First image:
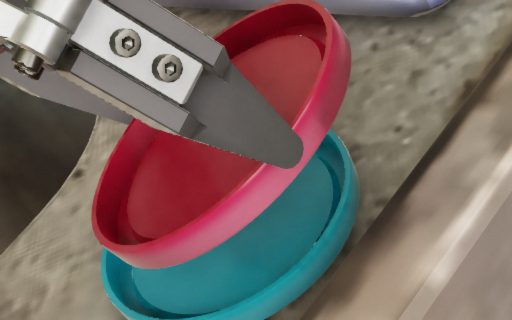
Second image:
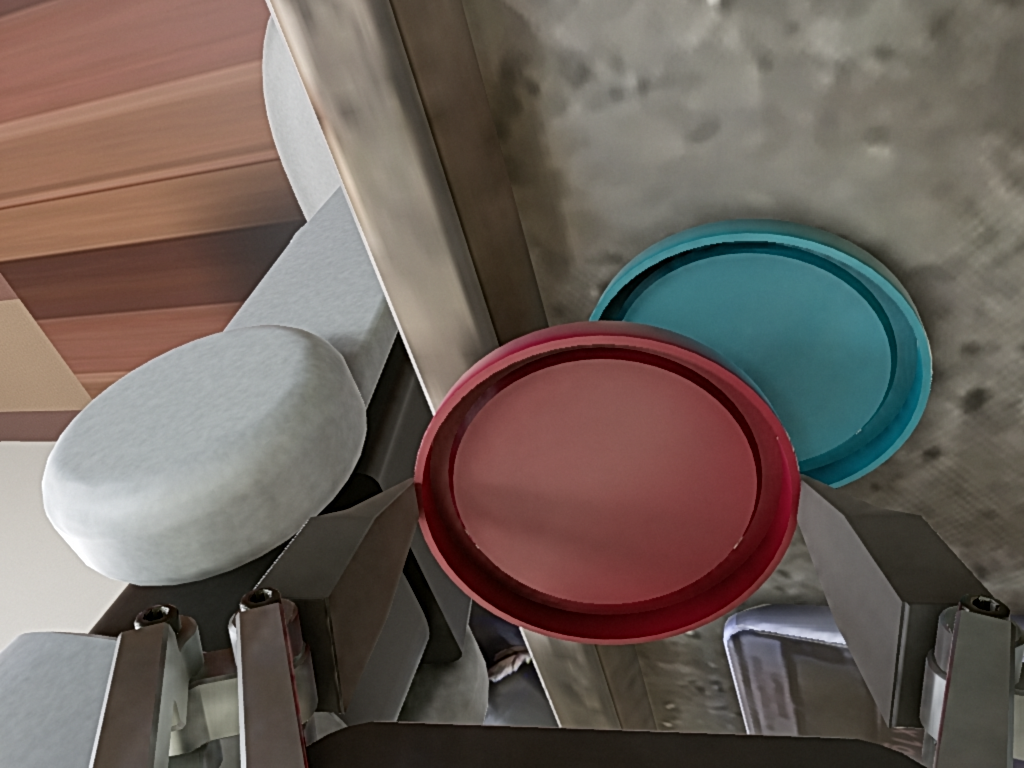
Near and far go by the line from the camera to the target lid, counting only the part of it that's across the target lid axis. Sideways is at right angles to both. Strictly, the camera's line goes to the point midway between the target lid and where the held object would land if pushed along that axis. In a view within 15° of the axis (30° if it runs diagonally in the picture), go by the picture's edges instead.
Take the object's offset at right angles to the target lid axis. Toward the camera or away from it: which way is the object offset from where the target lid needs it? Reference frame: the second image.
Away
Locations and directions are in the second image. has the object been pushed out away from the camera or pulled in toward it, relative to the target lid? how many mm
pushed out away from the camera, 7.0 mm
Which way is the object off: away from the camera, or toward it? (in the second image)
away
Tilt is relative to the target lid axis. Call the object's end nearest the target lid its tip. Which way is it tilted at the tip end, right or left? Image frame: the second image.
left
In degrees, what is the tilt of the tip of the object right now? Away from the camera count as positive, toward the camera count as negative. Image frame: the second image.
+11°
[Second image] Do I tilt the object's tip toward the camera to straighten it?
Yes.
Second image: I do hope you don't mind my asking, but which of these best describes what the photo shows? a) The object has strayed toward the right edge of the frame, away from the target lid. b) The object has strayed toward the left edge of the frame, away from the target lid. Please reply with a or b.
b
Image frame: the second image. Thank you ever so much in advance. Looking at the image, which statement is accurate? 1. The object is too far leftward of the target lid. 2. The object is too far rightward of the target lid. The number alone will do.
1
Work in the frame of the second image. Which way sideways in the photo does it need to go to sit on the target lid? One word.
right
